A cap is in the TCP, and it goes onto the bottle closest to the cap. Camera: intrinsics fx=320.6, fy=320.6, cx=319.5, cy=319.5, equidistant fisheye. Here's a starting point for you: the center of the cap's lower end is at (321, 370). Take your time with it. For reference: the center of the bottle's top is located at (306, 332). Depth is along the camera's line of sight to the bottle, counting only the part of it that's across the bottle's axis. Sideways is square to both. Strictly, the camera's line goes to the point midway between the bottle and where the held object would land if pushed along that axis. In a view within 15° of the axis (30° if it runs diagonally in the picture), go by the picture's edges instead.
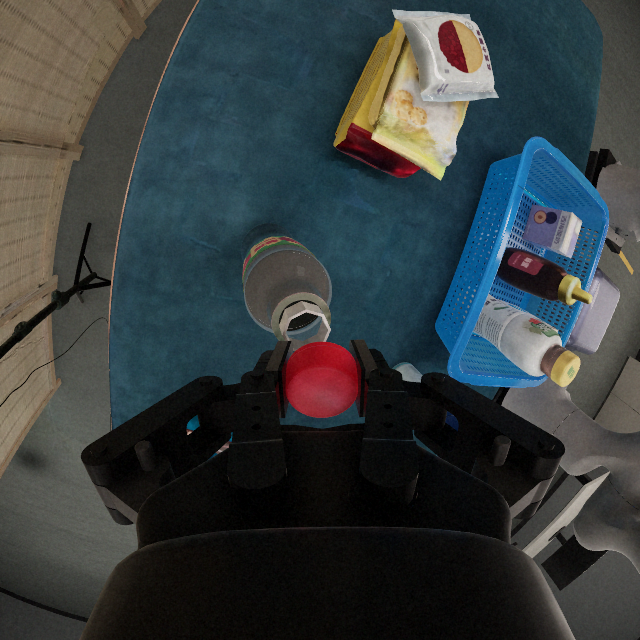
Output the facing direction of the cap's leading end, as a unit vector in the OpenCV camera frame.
[-0.01, -0.48, 0.88]
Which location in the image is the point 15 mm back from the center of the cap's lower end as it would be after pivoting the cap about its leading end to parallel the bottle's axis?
(330, 390)
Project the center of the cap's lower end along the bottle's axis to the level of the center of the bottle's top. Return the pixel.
(307, 340)
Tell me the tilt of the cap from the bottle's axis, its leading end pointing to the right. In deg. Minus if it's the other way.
14
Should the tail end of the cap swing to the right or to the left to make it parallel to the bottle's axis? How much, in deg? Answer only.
Right, 14 degrees
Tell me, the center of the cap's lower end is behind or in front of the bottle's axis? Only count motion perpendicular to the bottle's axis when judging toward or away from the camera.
Behind
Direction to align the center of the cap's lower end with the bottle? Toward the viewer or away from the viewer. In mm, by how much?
Toward, 4.6 mm
